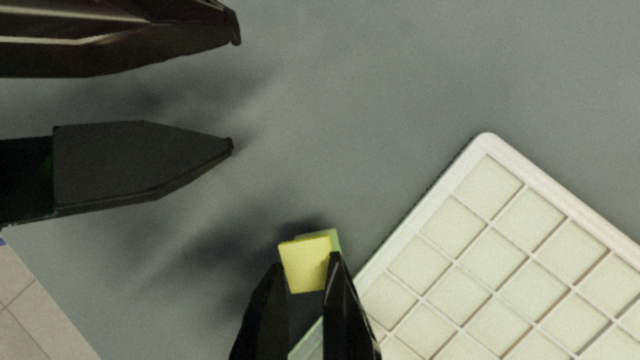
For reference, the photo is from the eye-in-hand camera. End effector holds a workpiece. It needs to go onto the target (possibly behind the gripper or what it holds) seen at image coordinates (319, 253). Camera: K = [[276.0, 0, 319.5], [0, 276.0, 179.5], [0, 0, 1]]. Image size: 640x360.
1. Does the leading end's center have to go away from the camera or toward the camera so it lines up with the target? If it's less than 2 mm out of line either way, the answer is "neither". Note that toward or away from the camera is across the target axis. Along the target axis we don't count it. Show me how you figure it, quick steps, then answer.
Leading end at [310, 263], target at [319, 253]
Gap along the axis ≈ 31.9 mm
Pushed straight on, it lands at [317, 243]
Its miss has a component of 9.2 px toward the camera
Scale that way ≈ 1.56 px/mm
Offset = 9.2 / 1.56 = 5.9 mm
Final answer: Away

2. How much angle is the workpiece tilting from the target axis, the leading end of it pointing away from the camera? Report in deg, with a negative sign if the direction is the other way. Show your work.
Leading end at [310, 263]
10 mm back along its center line: [305, 272]
If it were straight, that would be at [307, 271]
The difference has a component of 2.1 px away from the camera
At about 2.03 px/mm, that's 2.1 / 2.03 = 1.0 mm
Its rear end leans asin(1.0 / 10) = 6° that way, so its leading end points toward the camera
Final answer: -6

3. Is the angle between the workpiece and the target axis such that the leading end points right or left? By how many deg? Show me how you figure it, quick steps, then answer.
Leading end at [310, 263]
10 mm back along its center line: [305, 272]
If it were straight, that would be at [307, 271]
The difference has a component of 1.8 px left
At about 2.13 px/mm, that's 1.8 / 2.13 = 0.8 mm
Its rear end leans asin(0.8 / 10) = 5° that way, so its leading end points right
Final answer: 5 degrees right

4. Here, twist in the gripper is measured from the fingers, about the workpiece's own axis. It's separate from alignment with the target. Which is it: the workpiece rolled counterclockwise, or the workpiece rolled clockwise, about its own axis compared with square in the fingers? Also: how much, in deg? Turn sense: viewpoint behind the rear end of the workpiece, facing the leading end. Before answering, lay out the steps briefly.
Across its leading end, its midline runs from [286, 267] to [335, 259]
Square in the fingers, that would run from [286, 267] to [335, 259]
So it's rolled about 0°
Final answer: 0 degrees
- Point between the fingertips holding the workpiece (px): [308, 259]
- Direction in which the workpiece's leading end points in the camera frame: [0.20, -0.16, 0.97]
